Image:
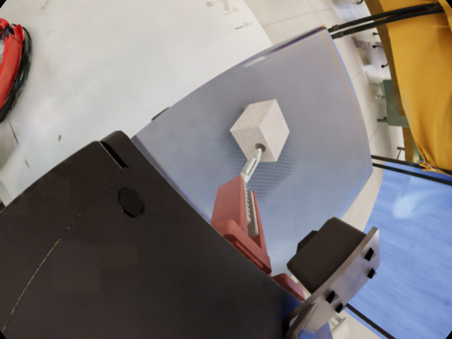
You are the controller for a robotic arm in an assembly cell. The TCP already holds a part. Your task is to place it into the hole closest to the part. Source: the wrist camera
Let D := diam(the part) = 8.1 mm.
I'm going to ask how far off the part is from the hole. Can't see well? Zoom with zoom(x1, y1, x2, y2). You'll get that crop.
zoom(200, 110, 300, 210)
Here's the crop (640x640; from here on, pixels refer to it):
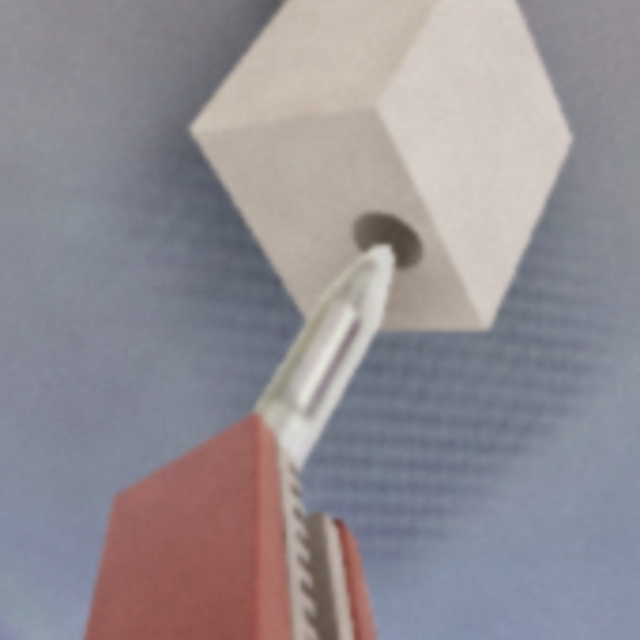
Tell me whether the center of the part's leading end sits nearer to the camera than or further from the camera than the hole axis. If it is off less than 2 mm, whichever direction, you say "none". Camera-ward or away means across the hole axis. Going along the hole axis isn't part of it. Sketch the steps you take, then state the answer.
Leading end at [386, 247], hole at [387, 241]
Gap along the axis ≈ 5.6 mm
Pushed straight in, it lands at [401, 219]
Its miss has a component of 25.7 px nearer to the camera
Scale that way ≈ 4.58 px/mm
Offset = 25.7 / 4.58 = 5.6 mm
Answer: nearer
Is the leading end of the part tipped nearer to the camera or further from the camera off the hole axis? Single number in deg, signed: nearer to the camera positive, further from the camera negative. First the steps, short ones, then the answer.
Leading end at [386, 247]
30 mm back along its center line: [300, 397]
If it were straight, that would be at [294, 412]
The difference has a component of 14.2 px nearer to the camera
At about 4.25 px/mm, that's 14.2 / 4.25 = 3.3 mm
Its back end leans asin(3.3 / 30) = 6° that way, so its leading end points further from the camera
Answer: -6
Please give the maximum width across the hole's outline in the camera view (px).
77
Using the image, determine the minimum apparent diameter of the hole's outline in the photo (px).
49
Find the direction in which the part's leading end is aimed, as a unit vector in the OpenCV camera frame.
[0.46, -0.67, 0.58]
